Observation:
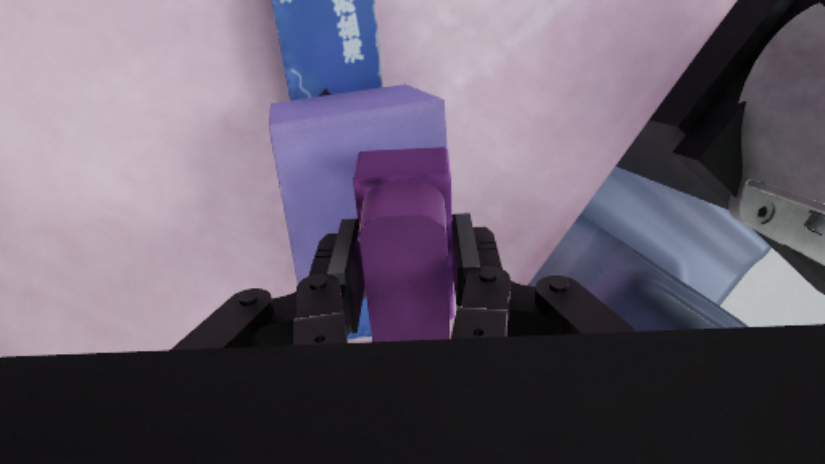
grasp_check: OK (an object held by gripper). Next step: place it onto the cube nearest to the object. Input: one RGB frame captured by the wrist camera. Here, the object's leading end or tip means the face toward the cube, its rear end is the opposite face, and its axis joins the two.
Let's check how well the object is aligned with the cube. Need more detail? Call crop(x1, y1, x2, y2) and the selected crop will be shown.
crop(220, 10, 570, 360)
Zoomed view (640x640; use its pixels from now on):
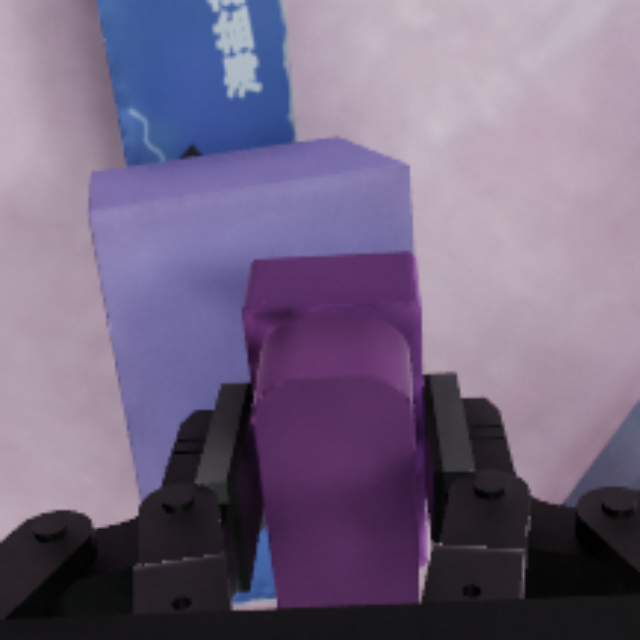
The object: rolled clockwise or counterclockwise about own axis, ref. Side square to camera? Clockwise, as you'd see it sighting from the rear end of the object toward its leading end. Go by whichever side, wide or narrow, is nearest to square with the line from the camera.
counterclockwise
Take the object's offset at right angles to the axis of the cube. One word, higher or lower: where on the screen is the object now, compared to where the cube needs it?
lower
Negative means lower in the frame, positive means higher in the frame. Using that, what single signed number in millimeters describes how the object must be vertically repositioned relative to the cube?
+3.6 mm
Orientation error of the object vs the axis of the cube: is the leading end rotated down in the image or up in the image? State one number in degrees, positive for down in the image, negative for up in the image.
-16
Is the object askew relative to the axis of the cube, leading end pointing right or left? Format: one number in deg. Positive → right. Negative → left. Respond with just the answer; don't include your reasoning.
13
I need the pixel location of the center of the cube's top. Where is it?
(273, 341)
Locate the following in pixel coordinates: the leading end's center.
(343, 394)
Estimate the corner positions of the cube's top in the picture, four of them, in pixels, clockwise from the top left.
(85, 206), (410, 162), (433, 456), (141, 511)
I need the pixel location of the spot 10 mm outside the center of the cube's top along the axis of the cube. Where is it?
(280, 353)
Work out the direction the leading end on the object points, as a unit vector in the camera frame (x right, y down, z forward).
[0.01, -0.58, 0.82]
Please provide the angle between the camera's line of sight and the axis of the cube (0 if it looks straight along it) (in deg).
18
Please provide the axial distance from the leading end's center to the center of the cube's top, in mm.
30.2
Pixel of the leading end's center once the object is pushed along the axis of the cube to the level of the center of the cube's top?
(312, 353)
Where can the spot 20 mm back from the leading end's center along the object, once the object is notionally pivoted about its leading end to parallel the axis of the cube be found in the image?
(368, 428)
